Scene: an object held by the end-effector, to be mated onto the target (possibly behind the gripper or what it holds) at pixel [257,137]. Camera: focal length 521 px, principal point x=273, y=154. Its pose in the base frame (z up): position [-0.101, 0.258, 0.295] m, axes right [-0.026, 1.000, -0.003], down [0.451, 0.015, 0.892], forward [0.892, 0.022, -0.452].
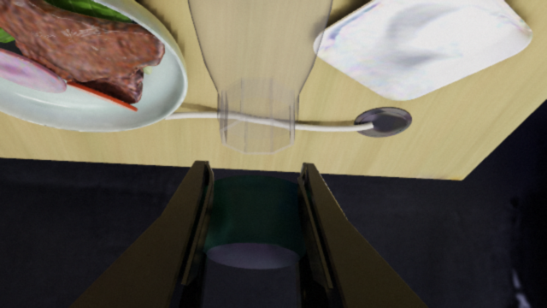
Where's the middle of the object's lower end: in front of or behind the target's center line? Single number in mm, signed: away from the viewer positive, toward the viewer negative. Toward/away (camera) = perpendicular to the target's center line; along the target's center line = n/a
3.0
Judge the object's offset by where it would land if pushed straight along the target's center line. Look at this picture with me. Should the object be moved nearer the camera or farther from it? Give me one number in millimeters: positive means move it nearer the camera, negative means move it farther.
+3.0 mm
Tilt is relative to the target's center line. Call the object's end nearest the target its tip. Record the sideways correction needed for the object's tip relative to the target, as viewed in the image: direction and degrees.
Left, 2°
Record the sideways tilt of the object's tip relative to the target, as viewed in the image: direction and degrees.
Right, 2°
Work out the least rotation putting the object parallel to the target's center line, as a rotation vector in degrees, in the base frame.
[-2, 0, 0]
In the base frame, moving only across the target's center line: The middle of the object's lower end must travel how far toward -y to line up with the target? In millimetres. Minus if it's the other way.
-0.1
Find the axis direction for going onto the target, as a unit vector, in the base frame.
[0.00, 0.00, -1.00]
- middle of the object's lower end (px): x=256, y=196
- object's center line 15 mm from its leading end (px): x=253, y=244
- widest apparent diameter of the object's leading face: 105 px
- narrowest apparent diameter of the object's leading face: 40 px
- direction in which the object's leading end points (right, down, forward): [0.04, -0.89, 0.45]
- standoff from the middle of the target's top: 18.8 mm
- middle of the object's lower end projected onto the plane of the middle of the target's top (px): x=257, y=142
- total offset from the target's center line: 3.0 mm
